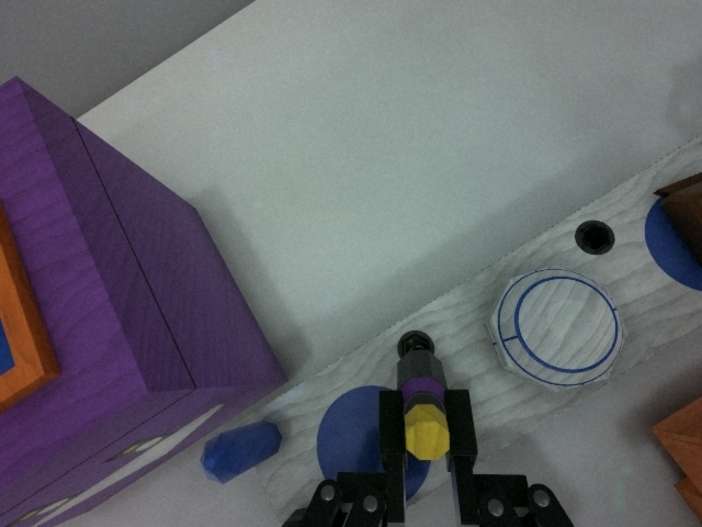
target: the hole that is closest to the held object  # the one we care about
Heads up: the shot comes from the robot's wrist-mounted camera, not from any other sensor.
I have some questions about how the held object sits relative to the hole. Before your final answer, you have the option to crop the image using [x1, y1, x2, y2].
[370, 300, 480, 410]
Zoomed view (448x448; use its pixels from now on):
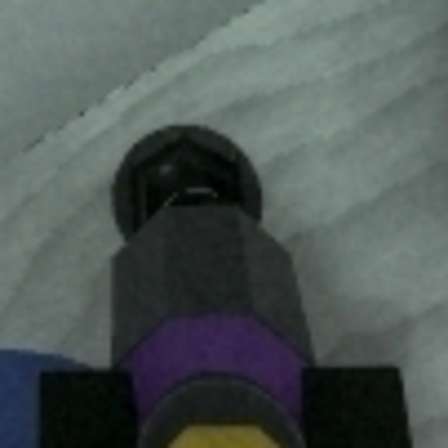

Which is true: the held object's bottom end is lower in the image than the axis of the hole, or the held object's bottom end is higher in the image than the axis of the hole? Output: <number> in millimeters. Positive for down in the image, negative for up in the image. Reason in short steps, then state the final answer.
Bottom at (194, 219), hole at (186, 199)
Gap along the axis ≈ 8.9 mm
Pushed straight in, it lands at (194, 223)
Its miss has a component of 23.8 px down in the image
Scale that way ≈ 11.04 px/mm
Offset = 23.8 / 11.04 = 2.2 mm
Final answer: 2.2

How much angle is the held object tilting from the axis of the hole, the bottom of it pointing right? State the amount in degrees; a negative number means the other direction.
-1

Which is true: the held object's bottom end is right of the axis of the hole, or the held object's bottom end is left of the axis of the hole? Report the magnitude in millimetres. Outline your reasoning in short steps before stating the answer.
Bottom at (194, 219), hole at (186, 199)
Gap along the axis ≈ 8.9 mm
Pushed straight in, it lands at (194, 223)
Its miss has a component of 7.0 px right
Scale that way ≈ 10.82 px/mm
Offset = 7.0 / 10.82 = 0.6 mm
Final answer: 0.6 mm right

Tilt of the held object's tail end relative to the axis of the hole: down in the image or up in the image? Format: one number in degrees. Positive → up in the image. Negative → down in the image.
-25
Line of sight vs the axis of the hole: 3°
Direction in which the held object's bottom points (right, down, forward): [0.12, -0.18, 0.98]
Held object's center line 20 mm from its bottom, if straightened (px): (195, 208)
